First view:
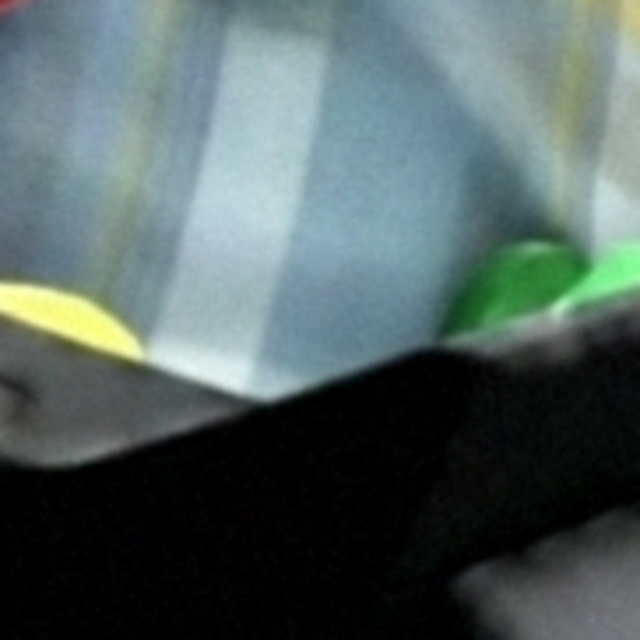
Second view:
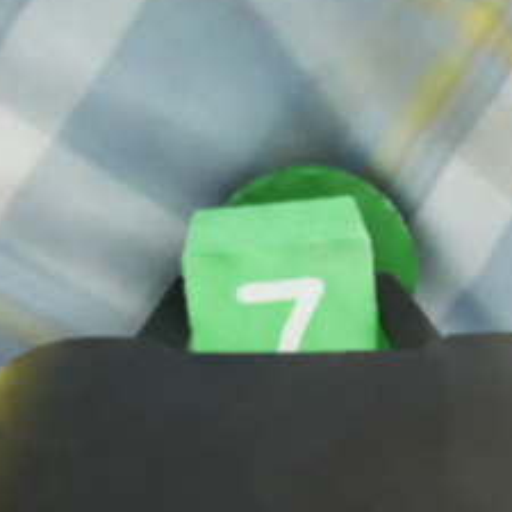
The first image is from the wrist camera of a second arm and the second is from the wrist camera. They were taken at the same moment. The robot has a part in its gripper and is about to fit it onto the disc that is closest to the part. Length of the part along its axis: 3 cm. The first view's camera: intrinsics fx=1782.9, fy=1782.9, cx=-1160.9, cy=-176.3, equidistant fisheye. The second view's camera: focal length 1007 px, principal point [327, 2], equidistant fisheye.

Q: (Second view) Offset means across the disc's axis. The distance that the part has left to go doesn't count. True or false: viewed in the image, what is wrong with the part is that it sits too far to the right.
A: False
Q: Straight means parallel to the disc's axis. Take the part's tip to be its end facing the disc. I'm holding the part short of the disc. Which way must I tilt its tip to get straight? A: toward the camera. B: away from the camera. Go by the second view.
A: A
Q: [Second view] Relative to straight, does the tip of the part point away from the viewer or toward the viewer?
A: away
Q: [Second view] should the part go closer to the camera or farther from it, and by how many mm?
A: farther from the camera, 5.9 mm
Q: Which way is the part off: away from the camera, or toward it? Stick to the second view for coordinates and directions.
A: toward
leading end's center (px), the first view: [581, 397]
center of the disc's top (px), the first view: [541, 406]
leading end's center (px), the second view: [281, 278]
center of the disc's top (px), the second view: [309, 279]
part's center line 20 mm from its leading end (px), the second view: [283, 314]
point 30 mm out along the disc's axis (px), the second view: [317, 344]
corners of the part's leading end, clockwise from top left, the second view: [192, 209], [353, 193], [367, 342], [211, 357]
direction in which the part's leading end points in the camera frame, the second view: [-0.06, -0.04, 1.00]
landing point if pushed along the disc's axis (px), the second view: [280, 254]
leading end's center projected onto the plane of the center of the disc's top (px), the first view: [516, 387]
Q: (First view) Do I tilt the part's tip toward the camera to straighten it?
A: Yes.
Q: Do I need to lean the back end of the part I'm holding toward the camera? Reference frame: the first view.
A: No.
